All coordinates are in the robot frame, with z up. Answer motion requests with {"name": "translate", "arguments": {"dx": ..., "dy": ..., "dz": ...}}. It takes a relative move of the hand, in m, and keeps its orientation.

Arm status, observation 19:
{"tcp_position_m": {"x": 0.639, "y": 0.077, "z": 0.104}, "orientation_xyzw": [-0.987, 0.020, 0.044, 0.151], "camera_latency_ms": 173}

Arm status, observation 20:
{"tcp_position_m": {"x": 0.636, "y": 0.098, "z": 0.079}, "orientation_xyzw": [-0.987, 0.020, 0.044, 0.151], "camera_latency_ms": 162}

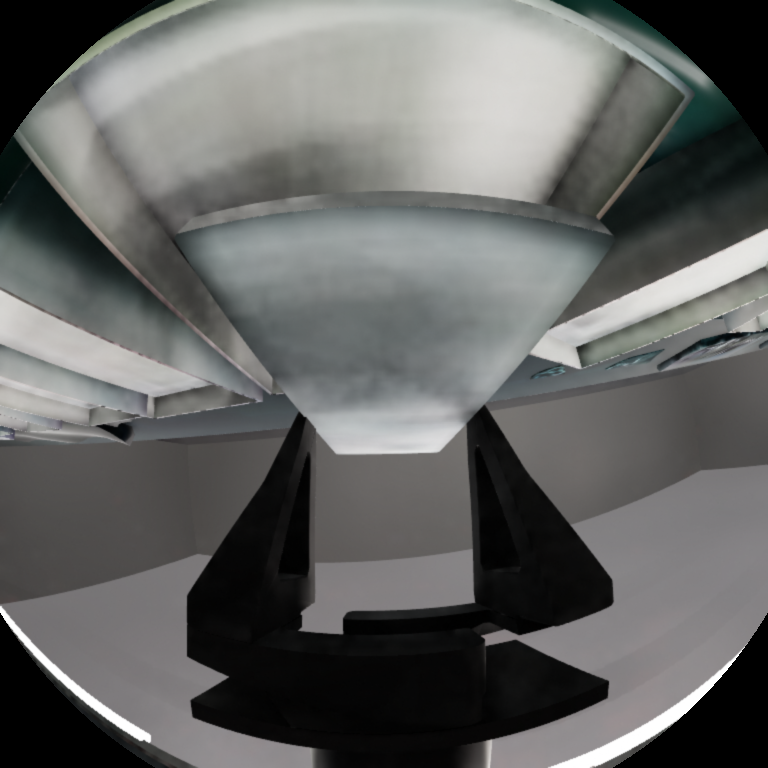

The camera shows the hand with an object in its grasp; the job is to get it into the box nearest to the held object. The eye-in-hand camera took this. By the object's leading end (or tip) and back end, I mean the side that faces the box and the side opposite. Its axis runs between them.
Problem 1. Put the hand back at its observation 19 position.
{"name": "translate", "arguments": {"dx": 0.003, "dy": -0.021, "dz": 0.025}}
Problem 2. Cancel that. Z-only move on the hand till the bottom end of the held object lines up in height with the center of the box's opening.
{"name": "translate", "arguments": {"dx": 0.000, "dy": 0.000, "dz": -0.026}}
